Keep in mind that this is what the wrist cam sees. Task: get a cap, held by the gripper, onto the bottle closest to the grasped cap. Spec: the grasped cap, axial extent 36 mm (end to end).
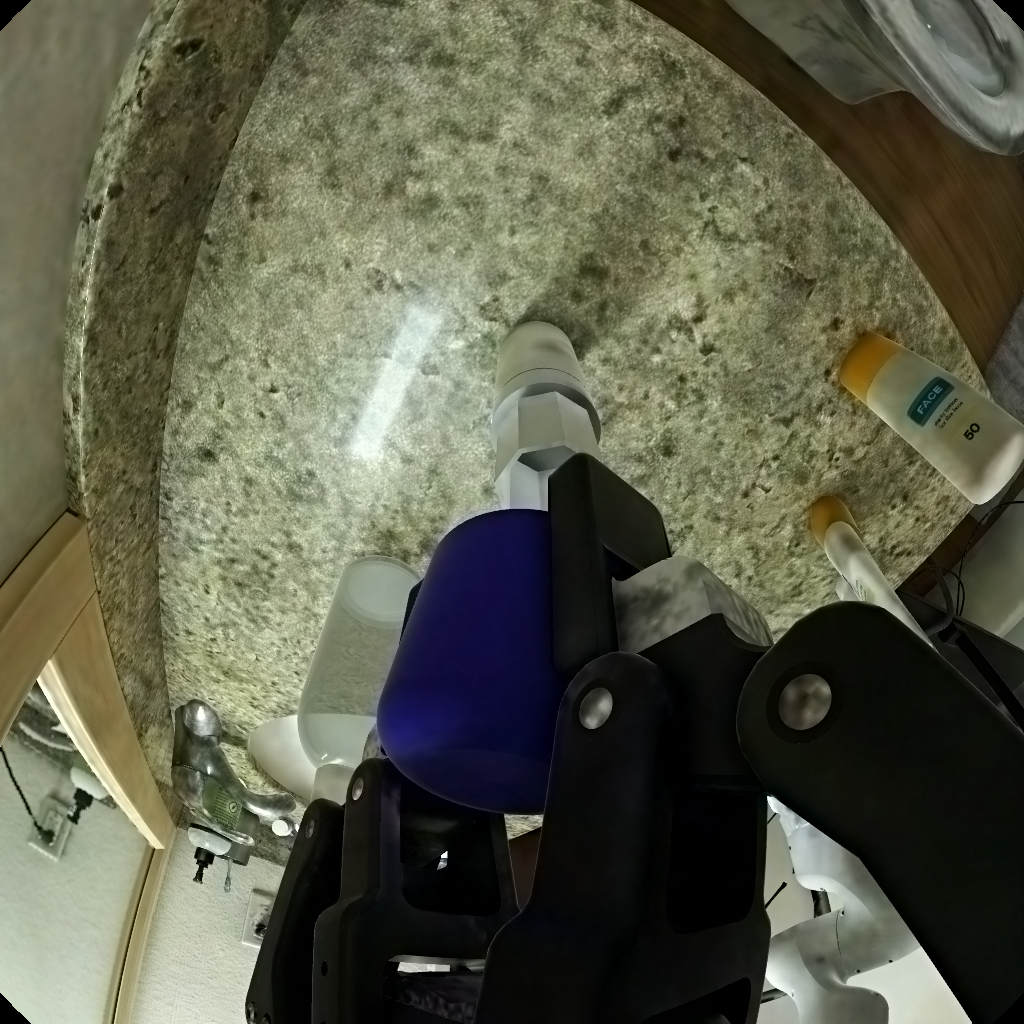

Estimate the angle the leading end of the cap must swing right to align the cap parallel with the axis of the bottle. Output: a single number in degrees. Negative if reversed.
-8
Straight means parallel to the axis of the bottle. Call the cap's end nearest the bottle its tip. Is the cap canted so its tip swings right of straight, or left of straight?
Right
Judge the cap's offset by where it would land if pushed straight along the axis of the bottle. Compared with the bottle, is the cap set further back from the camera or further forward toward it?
Further forward
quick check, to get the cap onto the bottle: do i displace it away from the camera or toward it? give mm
away from the camera, 9 mm
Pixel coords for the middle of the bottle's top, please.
x=552, y=491
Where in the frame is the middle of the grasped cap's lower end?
x=529, y=592
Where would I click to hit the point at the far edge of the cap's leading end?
x=535, y=654
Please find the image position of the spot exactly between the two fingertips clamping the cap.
x=526, y=547
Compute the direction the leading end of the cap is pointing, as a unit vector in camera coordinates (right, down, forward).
[0.14, -0.58, 0.80]
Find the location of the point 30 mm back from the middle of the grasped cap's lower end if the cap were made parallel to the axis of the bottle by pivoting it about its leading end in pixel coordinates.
x=532, y=747
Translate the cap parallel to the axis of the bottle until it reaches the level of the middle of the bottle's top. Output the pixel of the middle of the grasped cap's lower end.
x=525, y=462
